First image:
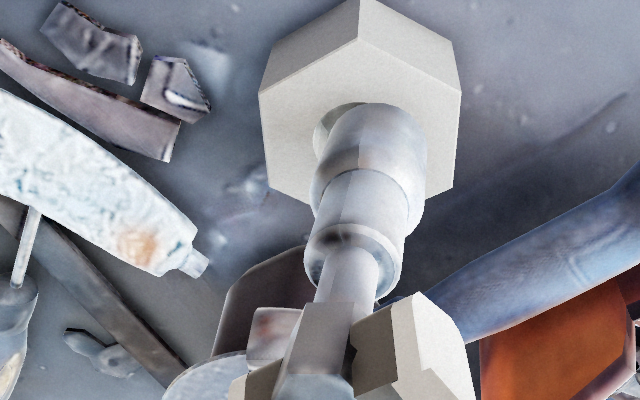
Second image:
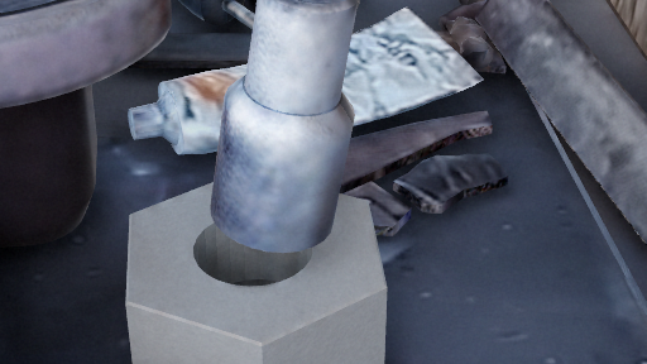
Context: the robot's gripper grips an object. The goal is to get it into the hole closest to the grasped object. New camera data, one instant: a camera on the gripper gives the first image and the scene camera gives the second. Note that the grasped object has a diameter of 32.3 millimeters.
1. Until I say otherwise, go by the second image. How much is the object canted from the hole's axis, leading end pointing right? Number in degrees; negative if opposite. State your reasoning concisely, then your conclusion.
Leading end at (271, 217)
50 mm back along its center line: (299, 48)
If it were straight, that would be at (266, 48)
The difference has a component of 32.8 px right
At about 4.17 px/mm, that's 32.8 / 4.17 = 7.9 mm
Its tail end leans asin(7.9 / 50) = 9° that way, so its leading end points left
Final answer: -9
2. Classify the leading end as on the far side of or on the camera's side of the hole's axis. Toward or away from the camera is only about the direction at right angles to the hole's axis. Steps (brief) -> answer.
The second image: leading end at (271, 217), hole at (253, 248)
The first image: leading end at (377, 148), hole at (358, 143)
Let g be the gap along the axis, d the offset away from the second image's camera, and s the offset to the right in the second image
s ≈ 5.1 mm
In the second image it looks 7.9 mm out along the axis: 0.79 g + 0.61 d - 0.01 s = 7.9
In the first image it looks 6.1 mm across the axis (right is positive): -0.86 d - 0.51 s = 6.1
Solving: g = 17.9 mm, d = -10.1 mm
Final answer: Camera's side
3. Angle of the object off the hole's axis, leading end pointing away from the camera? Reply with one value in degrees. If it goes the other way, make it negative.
-1
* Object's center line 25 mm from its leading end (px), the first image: (369, 185)
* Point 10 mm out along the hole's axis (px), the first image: (358, 158)
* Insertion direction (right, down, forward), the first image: [0.08, -0.61, 0.79]
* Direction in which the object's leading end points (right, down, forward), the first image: [0.17, -0.50, 0.85]
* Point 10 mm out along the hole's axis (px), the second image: (252, 218)
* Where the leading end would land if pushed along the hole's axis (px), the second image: (273, 270)
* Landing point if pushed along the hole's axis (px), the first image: (377, 120)
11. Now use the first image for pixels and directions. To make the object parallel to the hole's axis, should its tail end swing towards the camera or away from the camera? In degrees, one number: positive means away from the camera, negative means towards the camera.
7
